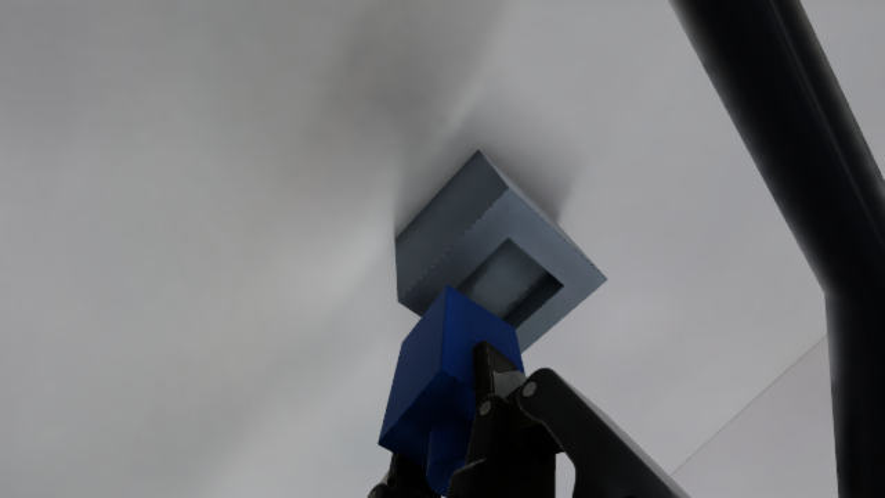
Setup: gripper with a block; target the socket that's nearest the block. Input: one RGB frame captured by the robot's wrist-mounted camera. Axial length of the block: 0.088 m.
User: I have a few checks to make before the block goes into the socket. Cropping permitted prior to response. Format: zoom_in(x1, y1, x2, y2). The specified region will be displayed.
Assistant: zoom_in(290, 138, 650, 498)
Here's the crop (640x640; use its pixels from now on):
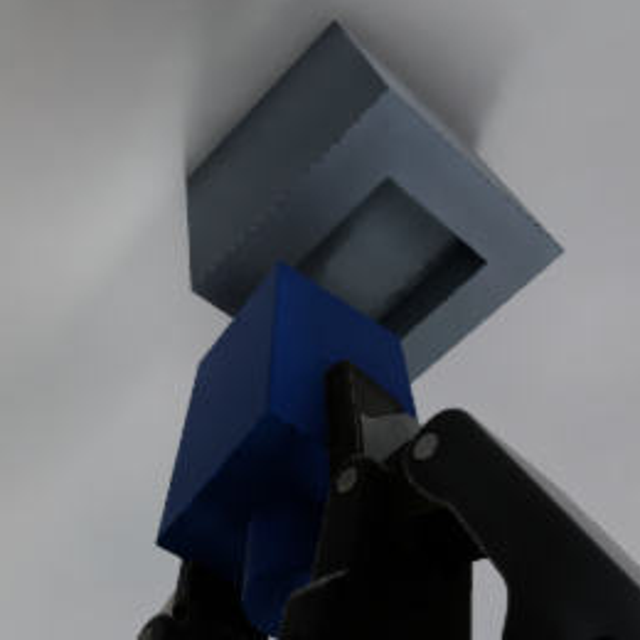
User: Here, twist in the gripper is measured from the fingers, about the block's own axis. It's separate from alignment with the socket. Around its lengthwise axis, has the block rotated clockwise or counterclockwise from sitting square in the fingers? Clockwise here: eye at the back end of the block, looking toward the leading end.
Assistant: counterclockwise
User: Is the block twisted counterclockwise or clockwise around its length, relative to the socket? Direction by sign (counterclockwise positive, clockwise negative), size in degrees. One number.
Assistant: 8
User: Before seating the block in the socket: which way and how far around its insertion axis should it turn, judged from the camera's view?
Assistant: clockwise 8°
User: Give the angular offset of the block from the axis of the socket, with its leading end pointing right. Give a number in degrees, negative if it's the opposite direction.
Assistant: 7
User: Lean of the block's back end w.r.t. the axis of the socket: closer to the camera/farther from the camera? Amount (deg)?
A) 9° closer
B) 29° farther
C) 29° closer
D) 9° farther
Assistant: A
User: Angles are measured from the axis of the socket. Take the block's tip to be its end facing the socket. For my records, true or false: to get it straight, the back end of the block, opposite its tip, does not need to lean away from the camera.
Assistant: False
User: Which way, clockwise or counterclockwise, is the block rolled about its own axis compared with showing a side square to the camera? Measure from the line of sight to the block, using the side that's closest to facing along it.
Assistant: clockwise
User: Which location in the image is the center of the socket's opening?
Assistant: (383, 273)
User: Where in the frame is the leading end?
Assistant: (297, 351)
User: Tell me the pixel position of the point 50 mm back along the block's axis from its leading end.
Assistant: (295, 466)
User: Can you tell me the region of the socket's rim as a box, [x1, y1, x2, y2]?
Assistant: [275, 175, 489, 358]
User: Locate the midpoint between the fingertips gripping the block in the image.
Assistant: (296, 441)
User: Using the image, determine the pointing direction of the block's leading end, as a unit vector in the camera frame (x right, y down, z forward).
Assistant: [0.05, -0.36, 0.93]
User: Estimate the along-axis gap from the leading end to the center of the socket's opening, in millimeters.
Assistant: 23.6 mm
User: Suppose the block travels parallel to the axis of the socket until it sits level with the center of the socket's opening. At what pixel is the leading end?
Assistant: (286, 305)
